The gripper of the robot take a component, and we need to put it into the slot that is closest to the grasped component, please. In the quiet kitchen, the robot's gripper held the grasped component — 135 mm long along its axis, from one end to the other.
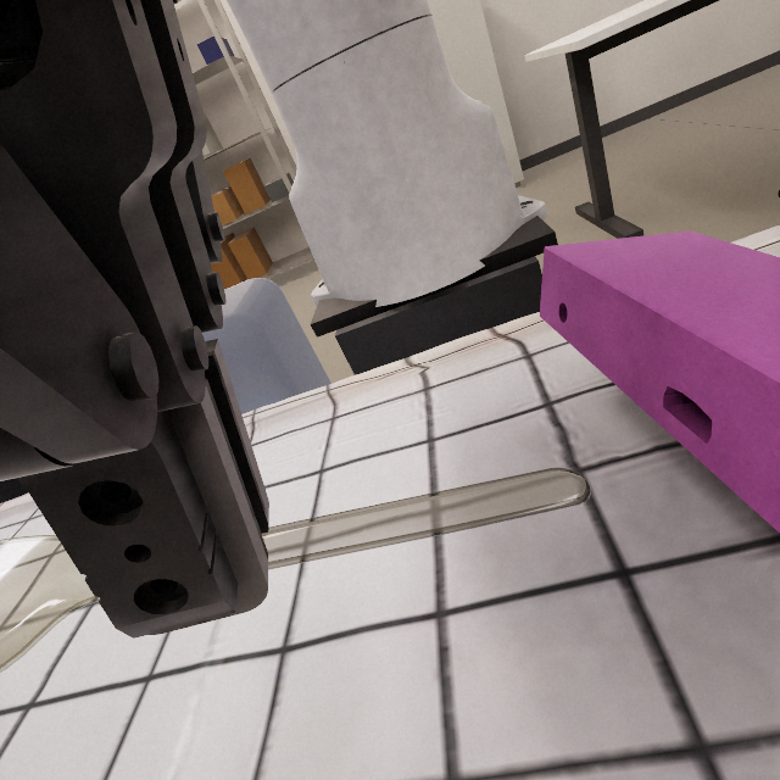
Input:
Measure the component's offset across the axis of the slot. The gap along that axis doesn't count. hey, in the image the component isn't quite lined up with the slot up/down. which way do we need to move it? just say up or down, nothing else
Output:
up
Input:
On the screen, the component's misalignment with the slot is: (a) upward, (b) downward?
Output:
(b) downward
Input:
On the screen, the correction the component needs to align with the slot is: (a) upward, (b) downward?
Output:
(a) upward
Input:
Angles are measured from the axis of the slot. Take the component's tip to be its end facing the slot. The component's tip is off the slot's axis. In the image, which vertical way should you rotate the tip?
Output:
Down
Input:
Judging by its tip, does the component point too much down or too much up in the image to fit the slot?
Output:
up
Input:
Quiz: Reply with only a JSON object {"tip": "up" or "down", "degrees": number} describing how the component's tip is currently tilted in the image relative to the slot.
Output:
{"tip": "up", "degrees": 4}
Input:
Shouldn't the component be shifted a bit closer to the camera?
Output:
No
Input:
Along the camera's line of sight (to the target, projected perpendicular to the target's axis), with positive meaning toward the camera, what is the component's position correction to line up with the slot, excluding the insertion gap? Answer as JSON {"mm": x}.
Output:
{"mm": -0.7}
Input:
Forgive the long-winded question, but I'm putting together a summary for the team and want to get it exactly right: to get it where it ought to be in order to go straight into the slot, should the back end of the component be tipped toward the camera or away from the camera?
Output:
Away
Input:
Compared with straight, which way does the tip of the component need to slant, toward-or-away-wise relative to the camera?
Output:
Toward the camera
